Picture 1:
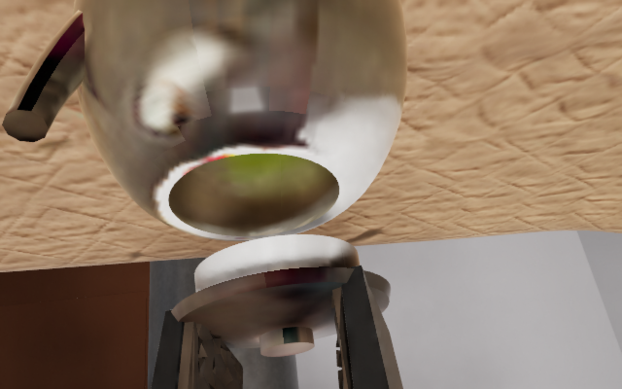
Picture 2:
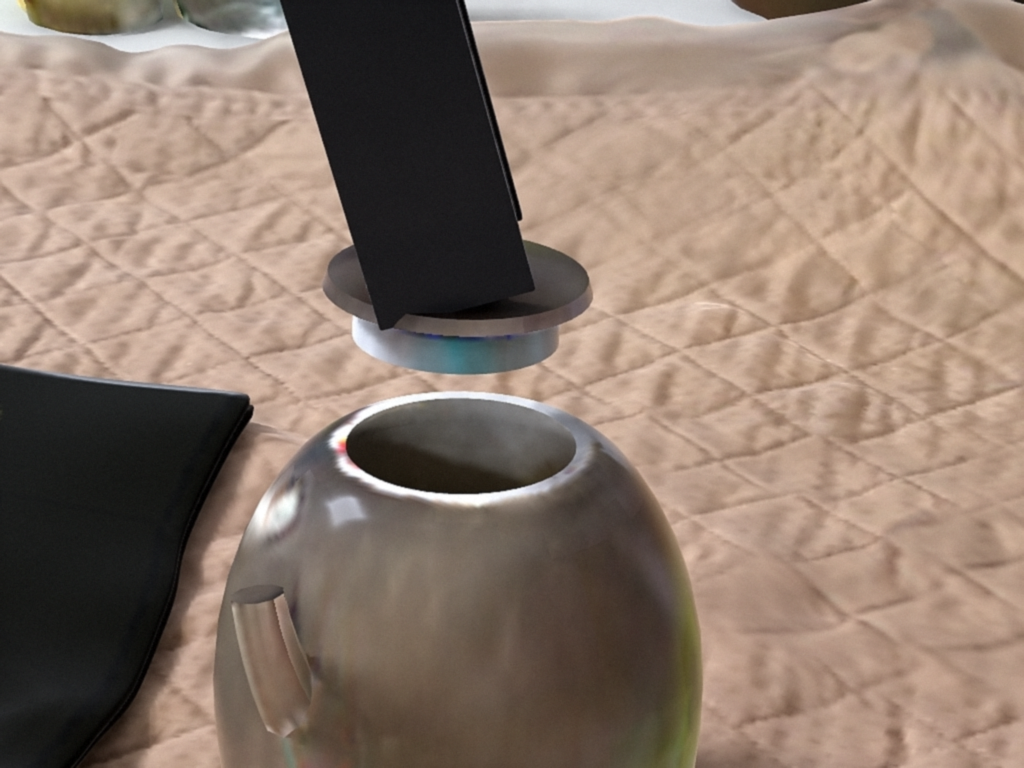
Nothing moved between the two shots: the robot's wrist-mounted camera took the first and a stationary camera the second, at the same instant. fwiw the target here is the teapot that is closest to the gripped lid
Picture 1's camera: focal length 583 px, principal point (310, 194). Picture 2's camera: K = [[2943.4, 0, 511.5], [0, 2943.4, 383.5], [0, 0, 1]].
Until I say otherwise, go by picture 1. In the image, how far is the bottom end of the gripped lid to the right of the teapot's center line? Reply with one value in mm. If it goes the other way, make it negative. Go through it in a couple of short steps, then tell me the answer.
Leading end at (277, 268), teapot at (255, 199)
Gap along the axis ≈ 18.4 mm
Pushed straight in, it lands at (270, 194)
Its miss has a component of 15.5 px to the right
Scale that way ≈ 4.33 px/mm
Offset = 15.5 / 4.33 = 3.6 mm
=> +3.6
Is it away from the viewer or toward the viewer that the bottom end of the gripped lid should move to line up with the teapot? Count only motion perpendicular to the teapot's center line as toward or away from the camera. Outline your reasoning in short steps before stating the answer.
Picture 1: leading end at (277, 268), teapot at (255, 199)
Picture 2: leading end at (455, 336), teapot at (461, 444)
Let g be the gap along the axis, d the offset away from picture 1's camera, and s the offset to the right in picture 1
s ≈ 3.6 mm
In picture 1 it looks 15.1 mm out along the axis: 0.88 g + 0.48 d - 0.01 s = 15.1
In picture 2 it looks -1.1 mm across the axis (right is positive): 0.96 d + 0.26 s = -1.1
Solving: g = 18.4 mm, d = -2.1 mm
=> Away
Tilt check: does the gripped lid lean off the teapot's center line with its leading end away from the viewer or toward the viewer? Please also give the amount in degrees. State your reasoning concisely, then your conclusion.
Leading end at (277, 268)
10 mm back along its center line: (283, 313)
If it were straight, that would be at (281, 313)
The difference has a component of 0.4 px away from the viewer
At about 1.47 px/mm, that's 0.4 / 1.47 = 0.3 mm
Its rear end leans asin(0.3 / 10) = 2° that way, so its leading end points toward the viewer
=> Toward, 2°
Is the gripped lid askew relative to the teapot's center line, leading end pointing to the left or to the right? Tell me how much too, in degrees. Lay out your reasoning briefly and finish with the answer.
Leading end at (277, 268)
10 mm back along its center line: (283, 313)
If it were straight, that would be at (281, 313)
The difference has a component of 1.7 px to the right
At about 4.83 px/mm, that's 1.7 / 4.83 = 0.4 mm
Its rear end leans asin(0.4 / 10) = 2° that way, so its leading end points to the left
=> Left, 2°
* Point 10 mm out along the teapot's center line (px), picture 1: (258, 238)
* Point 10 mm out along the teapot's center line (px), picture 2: (461, 391)
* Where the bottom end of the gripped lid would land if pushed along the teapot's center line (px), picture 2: (454, 434)
